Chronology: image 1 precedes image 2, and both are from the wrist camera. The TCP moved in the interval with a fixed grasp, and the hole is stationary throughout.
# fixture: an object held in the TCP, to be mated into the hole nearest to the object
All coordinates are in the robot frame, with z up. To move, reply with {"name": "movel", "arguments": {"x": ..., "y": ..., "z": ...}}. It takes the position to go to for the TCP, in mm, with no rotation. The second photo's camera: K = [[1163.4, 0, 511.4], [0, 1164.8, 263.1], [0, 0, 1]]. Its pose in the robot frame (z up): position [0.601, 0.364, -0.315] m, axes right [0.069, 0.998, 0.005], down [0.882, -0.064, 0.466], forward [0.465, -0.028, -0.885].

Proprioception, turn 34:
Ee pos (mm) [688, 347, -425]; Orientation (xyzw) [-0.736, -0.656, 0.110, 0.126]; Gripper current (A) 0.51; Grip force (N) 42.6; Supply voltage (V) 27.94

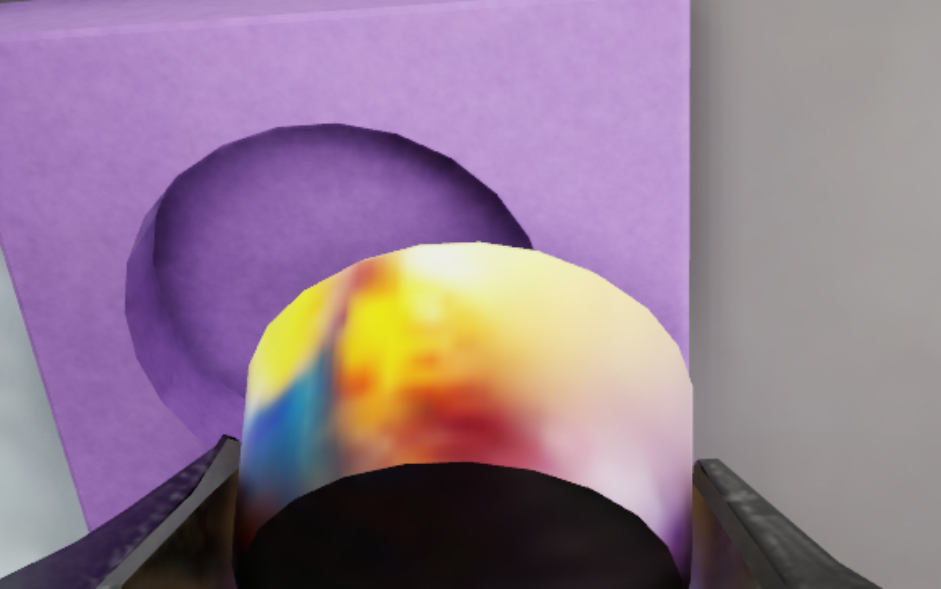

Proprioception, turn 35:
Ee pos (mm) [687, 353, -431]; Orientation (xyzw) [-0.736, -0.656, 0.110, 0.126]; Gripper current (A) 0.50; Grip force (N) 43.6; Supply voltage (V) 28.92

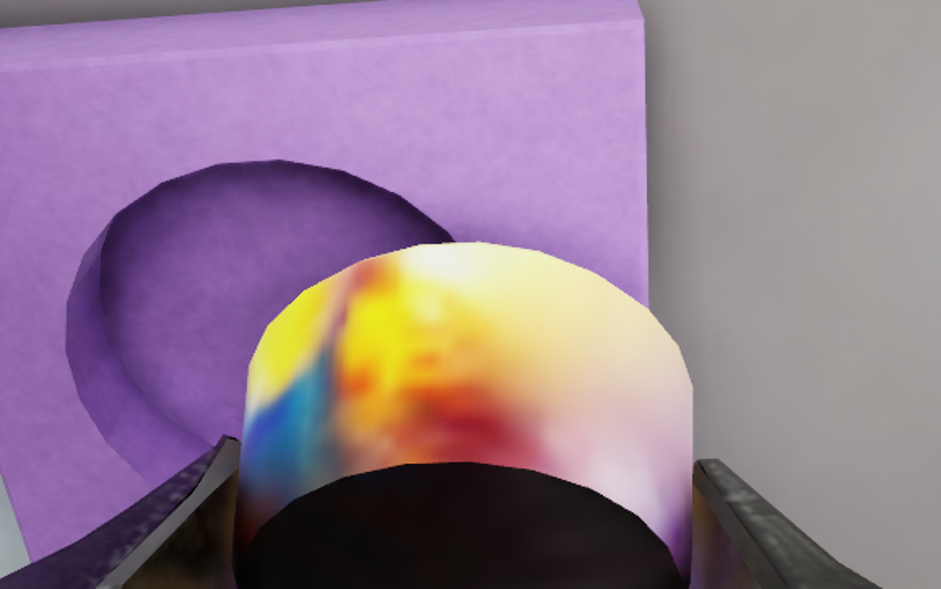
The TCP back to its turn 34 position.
{"name": "movel", "arguments": {"x": 688, "y": 347, "z": -425}}
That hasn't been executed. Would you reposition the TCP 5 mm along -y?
{"name": "movel", "arguments": {"x": 687, "y": 348, "z": -431}}
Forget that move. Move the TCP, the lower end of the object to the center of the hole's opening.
{"name": "movel", "arguments": {"x": 685, "y": 328, "z": -438}}
